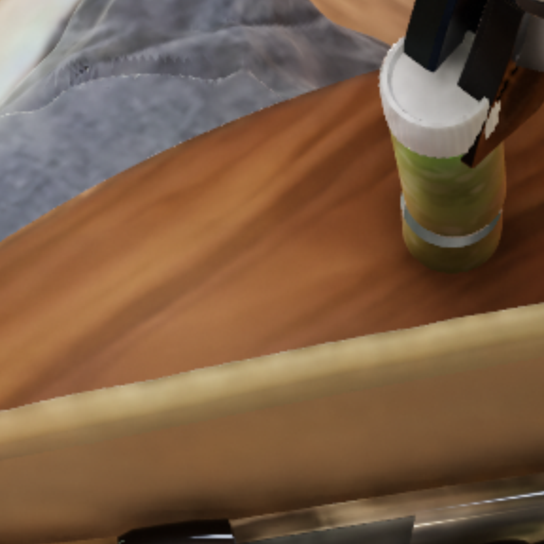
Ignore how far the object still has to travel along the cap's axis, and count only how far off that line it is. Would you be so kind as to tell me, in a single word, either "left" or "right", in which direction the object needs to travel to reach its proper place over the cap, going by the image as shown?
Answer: left
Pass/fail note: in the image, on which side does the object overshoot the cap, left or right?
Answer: Right
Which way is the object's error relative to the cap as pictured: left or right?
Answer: Right
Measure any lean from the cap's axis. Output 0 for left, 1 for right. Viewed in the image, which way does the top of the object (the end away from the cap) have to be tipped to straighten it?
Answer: 1
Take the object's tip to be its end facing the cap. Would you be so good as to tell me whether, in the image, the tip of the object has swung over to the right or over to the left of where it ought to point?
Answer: It has swung 2° over to the right.
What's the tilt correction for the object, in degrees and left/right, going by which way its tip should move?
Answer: 2° left
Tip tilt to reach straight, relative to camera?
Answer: 3° toward the camera.
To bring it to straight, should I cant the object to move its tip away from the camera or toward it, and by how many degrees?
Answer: Tip toward the camera, 3°
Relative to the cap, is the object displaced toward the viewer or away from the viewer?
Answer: Away from the viewer
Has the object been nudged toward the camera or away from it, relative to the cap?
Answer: Away from it
